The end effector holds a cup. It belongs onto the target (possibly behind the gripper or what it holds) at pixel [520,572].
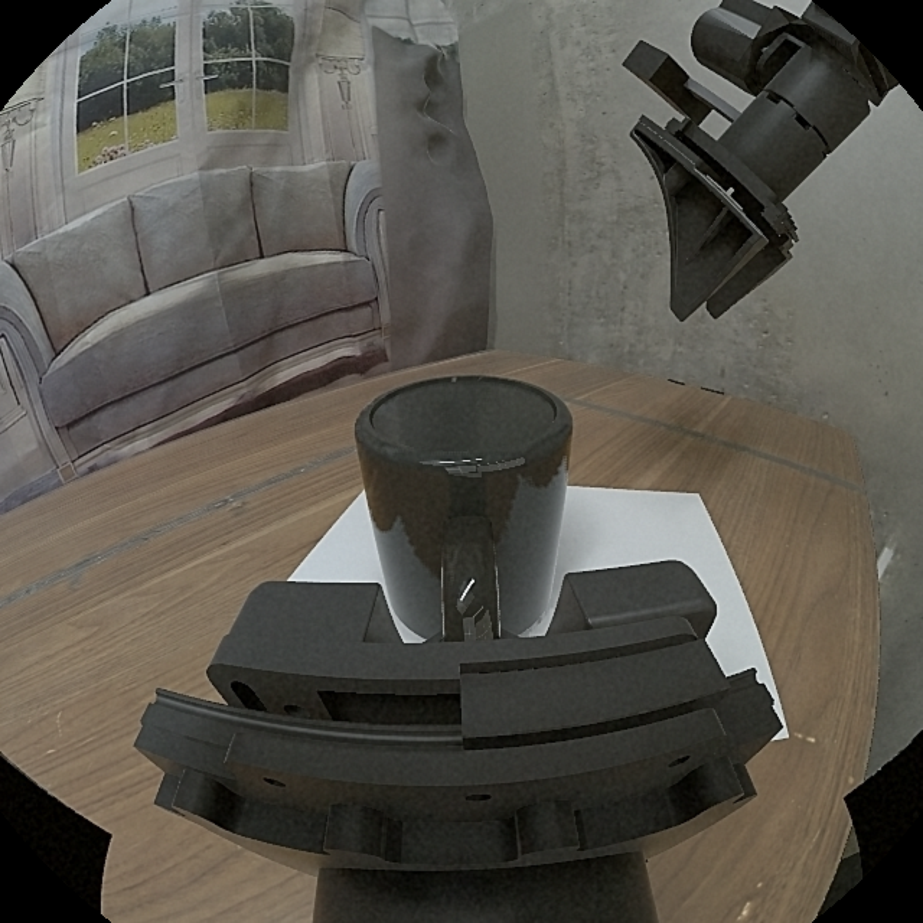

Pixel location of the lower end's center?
[469, 582]
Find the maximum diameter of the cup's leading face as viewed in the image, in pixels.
163 px
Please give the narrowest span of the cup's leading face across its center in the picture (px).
119 px
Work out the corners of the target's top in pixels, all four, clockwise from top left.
[378, 472], [698, 493], [789, 738], [224, 659]
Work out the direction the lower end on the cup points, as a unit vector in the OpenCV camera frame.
[0.04, 0.86, 0.50]
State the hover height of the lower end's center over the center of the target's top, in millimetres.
6 mm
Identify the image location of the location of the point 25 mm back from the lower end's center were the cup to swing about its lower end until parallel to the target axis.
[467, 547]
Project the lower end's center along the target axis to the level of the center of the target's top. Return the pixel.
[470, 589]
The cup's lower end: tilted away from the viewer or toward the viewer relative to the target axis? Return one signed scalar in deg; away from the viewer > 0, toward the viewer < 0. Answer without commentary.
4
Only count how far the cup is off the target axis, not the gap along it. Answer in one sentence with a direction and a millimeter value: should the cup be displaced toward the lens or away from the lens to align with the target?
It should be displaced 14 mm away from the lens.
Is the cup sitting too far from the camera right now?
No
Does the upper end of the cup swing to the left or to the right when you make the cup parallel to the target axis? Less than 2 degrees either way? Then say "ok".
ok
